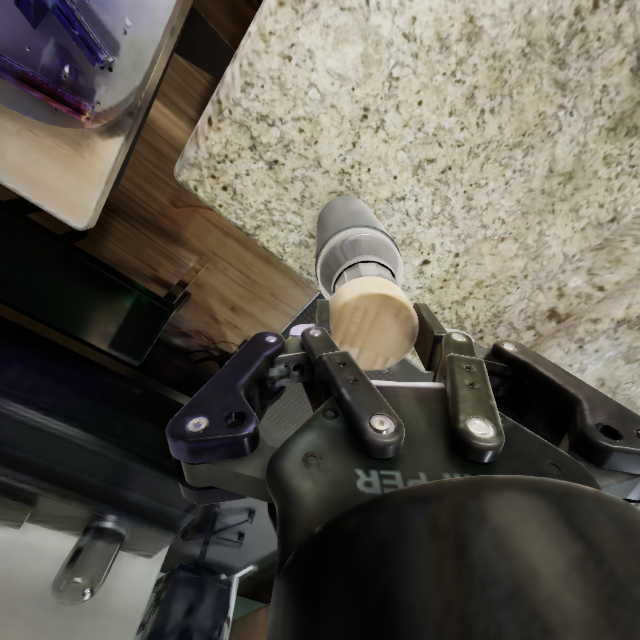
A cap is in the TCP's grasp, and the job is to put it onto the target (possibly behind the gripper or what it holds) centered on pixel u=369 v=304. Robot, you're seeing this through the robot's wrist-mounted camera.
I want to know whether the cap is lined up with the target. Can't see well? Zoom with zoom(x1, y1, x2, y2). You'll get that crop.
zoom(290, 230, 440, 380)
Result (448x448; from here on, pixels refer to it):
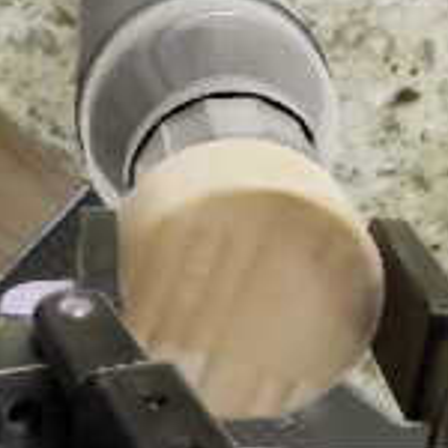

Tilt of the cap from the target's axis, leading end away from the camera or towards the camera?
away

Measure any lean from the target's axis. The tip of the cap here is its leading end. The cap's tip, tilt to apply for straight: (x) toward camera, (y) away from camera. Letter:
x

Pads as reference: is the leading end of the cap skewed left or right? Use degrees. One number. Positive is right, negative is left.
0.1

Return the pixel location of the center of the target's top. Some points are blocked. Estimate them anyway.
(236, 222)

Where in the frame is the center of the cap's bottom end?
(229, 254)

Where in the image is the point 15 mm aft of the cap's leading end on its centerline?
(240, 289)

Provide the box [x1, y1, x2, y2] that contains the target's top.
[138, 131, 336, 305]

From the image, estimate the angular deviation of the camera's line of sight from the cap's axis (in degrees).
27.3

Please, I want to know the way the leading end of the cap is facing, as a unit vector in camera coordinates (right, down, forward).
[0.01, -0.45, 0.89]

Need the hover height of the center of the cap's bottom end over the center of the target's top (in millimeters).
15.1

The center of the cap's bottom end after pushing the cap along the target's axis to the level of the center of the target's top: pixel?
(220, 220)

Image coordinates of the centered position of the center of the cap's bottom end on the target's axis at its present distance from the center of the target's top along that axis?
(247, 257)

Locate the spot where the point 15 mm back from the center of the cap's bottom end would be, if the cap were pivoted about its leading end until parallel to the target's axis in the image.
(240, 294)

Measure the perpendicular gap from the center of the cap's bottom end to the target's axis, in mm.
3.7
